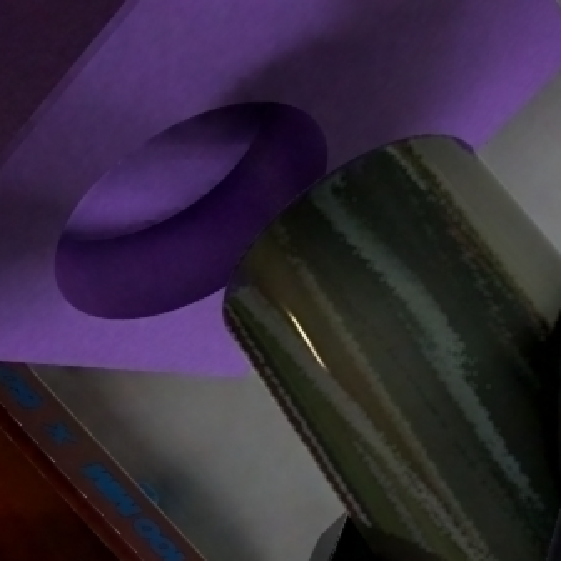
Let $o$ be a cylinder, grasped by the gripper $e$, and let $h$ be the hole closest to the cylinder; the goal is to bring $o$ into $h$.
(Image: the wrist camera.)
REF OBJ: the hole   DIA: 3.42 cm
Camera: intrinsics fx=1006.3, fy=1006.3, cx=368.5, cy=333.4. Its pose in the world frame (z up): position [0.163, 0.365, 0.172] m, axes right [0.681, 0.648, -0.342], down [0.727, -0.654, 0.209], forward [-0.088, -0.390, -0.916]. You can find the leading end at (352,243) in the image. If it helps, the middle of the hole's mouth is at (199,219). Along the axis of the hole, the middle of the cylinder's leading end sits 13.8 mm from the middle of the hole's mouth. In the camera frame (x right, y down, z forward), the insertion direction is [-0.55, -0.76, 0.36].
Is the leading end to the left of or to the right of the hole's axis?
right
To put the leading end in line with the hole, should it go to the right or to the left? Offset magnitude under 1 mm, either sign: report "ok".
left
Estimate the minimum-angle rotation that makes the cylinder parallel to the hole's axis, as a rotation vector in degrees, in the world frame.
[0, 0, 0]
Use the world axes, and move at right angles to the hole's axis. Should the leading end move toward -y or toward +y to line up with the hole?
-y
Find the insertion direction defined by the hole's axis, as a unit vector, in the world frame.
[-0.95, 0.00, -0.30]
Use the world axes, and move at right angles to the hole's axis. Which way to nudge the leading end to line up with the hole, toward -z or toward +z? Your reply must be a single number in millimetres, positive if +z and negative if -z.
4.6
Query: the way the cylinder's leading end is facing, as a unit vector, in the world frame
[-0.96, 0.01, -0.29]
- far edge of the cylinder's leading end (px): (379,293)
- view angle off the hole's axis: 58°
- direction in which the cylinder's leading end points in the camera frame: [-0.55, -0.76, 0.35]
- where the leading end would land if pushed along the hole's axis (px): (285,154)
